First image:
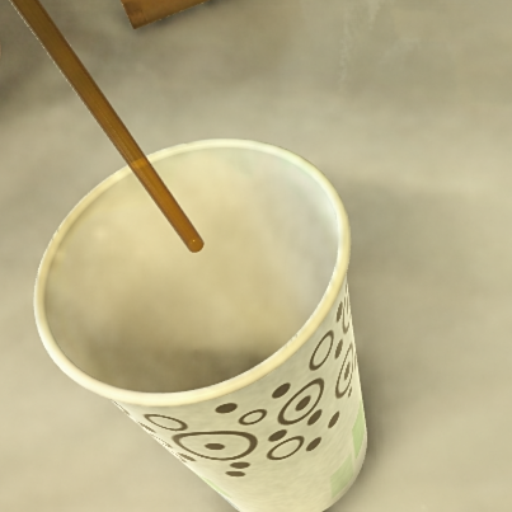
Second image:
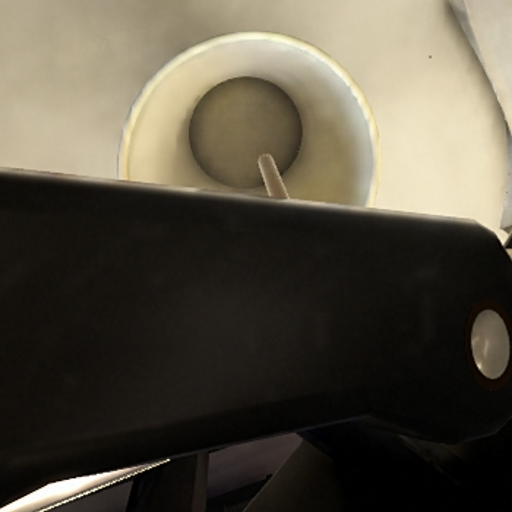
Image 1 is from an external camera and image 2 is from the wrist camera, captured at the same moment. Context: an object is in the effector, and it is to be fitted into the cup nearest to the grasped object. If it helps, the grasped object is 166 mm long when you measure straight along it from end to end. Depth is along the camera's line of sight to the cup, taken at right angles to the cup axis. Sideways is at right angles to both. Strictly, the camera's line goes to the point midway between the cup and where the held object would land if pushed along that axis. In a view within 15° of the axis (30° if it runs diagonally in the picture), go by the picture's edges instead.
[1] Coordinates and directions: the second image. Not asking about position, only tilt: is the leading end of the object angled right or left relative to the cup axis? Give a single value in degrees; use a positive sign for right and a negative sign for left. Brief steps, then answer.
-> Leading end at [265, 159]
30 mm back along its center line: [274, 184]
If it were straight, that would be at [270, 172]
The difference has a component of 4.0 px right
At about 3.52 px/mm, that's 4.0 / 3.52 = 1.1 mm
Its tail end leans asin(1.1 / 30) = 2° that way, so its leading end points left
Answer: -2
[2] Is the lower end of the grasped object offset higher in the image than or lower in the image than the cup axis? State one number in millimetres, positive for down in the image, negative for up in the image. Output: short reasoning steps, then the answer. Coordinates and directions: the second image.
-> Leading end at [265, 159], cup at [252, 162]
Gap along the axis ≈ 5.7 mm
Pushed straight in, it lands at [264, 157]
Its miss has a component of 4.5 px up in the image
Scale that way ≈ 2.95 px/mm
Offset = 4.5 / 2.95 = 1.5 mm
Answer: -1.5
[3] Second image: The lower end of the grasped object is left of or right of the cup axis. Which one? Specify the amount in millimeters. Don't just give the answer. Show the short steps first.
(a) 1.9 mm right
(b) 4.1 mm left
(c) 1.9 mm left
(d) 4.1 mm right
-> Leading end at [265, 159], cup at [252, 162]
Gap along the axis ≈ 5.7 mm
Pushed straight in, it lands at [264, 157]
Its miss has a component of 12.2 px right
Scale that way ≈ 2.97 px/mm
Offset = 12.2 / 2.97 = 4.1 mm
Answer: d
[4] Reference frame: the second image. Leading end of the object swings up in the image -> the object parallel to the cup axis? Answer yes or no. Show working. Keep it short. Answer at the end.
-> Leading end at [265, 159]
30 mm back along its center line: [274, 184]
If it were straight, that would be at [270, 172]
The difference has a component of 12.3 px down in the image
At about 3.5 px/mm, that's 12.3 / 3.5 = 3.5 mm
Its tail end leans asin(3.5 / 30) = 7° that way, so its leading end points up in the image
Answer: No
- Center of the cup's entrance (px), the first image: [189, 255]
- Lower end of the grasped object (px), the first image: [196, 246]
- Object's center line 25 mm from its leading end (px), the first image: [162, 197]
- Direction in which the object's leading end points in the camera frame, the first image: [0.26, 0.57, 0.78]
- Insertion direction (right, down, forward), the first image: [0.21, 0.66, 0.72]
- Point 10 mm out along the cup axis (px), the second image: [253, 166]
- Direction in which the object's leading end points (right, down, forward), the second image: [-0.16, -0.17, 0.97]
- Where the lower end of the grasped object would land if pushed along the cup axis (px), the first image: [202, 258]
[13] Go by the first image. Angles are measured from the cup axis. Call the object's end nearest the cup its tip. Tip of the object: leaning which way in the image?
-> Right
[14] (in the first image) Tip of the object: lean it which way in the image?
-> Left
